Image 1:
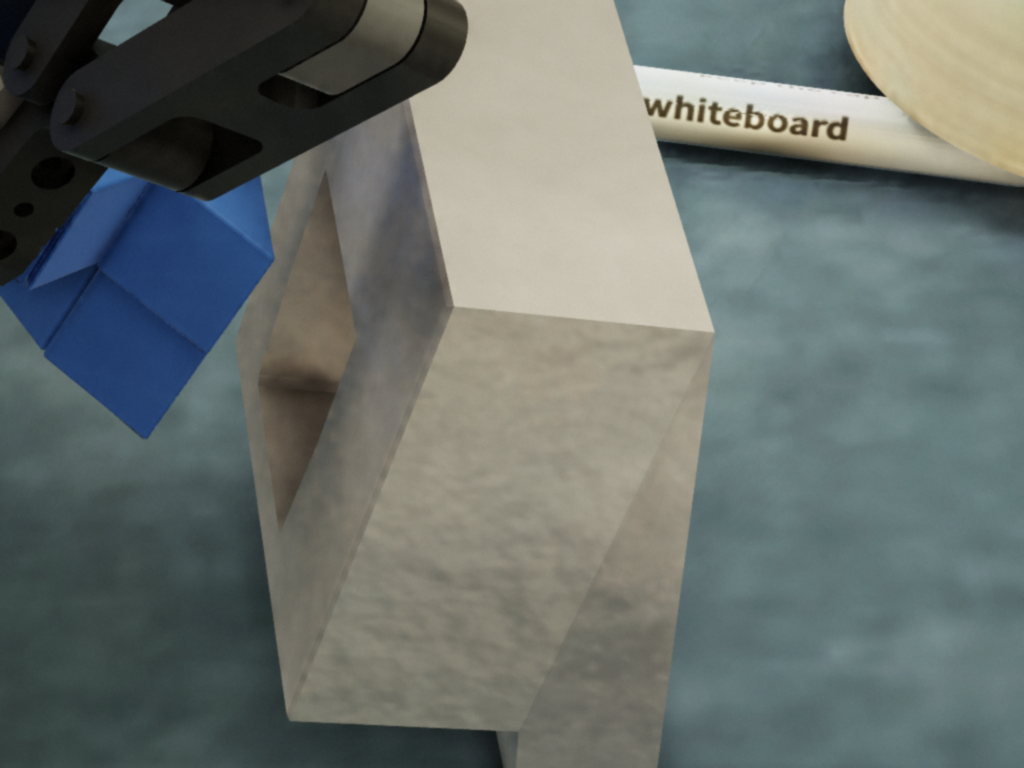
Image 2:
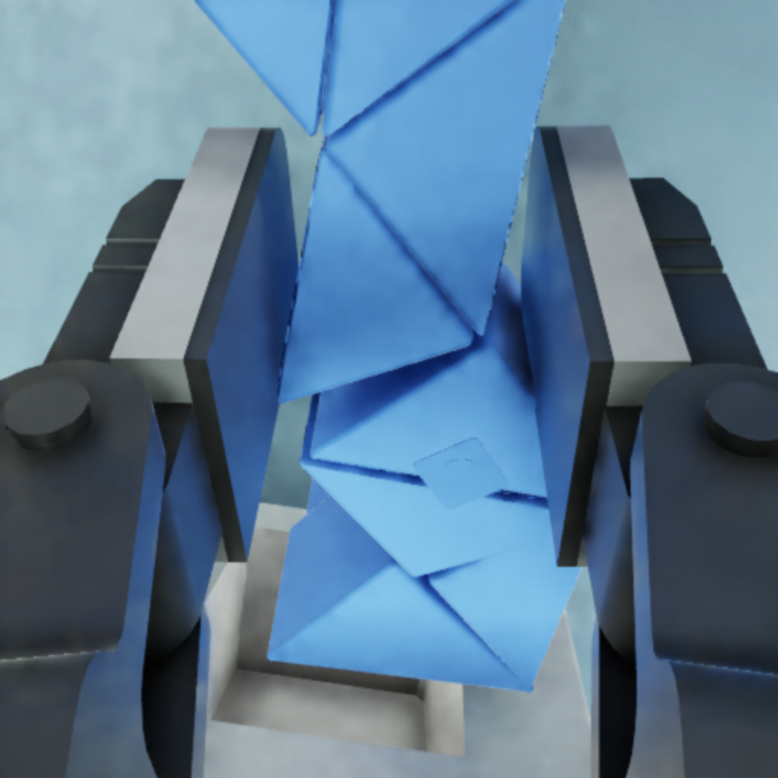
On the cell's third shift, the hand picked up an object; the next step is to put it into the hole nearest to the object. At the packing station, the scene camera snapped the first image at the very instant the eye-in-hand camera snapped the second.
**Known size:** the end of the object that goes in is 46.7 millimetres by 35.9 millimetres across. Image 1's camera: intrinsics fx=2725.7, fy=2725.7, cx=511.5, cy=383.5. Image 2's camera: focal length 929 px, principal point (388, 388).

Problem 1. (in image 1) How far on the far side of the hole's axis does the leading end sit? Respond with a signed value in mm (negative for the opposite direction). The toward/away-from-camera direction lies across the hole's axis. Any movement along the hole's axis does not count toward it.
4.0
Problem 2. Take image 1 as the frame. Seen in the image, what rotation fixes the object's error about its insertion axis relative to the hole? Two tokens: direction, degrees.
clockwise 2
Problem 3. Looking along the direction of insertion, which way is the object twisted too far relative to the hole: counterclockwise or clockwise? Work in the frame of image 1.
counterclockwise
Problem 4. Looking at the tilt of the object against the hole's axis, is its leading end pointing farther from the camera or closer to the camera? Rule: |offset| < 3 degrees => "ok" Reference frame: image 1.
farther
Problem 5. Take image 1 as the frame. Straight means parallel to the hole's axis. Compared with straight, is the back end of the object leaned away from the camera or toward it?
Toward the camera
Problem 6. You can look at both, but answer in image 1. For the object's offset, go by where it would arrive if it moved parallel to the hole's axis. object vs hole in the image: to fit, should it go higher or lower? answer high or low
low
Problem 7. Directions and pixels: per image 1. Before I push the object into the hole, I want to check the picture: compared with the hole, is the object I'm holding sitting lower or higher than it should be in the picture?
higher
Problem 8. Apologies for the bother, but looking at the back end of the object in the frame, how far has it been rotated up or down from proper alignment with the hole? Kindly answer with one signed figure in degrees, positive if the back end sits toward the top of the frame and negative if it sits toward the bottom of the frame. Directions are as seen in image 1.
+11°
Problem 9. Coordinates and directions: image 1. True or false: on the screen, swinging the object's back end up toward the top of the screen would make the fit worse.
True
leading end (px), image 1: (203, 286)
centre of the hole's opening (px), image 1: (303, 357)
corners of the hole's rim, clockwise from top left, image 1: (325, 167), (356, 336), (280, 543), (256, 374)
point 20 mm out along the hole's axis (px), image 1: (188, 346)
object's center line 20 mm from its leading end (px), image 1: (97, 252)
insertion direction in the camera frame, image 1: [0.94, 0.09, 0.33]
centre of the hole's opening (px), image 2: (332, 621)
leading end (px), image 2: (412, 548)
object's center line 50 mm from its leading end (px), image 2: (467, 237)
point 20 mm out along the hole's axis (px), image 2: (348, 508)
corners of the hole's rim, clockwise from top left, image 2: (236, 524), (457, 556), (465, 758), (157, 712)
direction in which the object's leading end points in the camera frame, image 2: [-0.11, 0.80, 0.59]
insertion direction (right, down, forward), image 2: [-0.14, 0.93, 0.35]
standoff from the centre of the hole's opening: 17.5 mm
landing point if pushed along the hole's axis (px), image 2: (395, 649)
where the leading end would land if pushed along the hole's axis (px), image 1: (302, 296)
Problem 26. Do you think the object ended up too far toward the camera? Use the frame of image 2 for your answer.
Yes
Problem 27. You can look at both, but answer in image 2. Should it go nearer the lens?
No
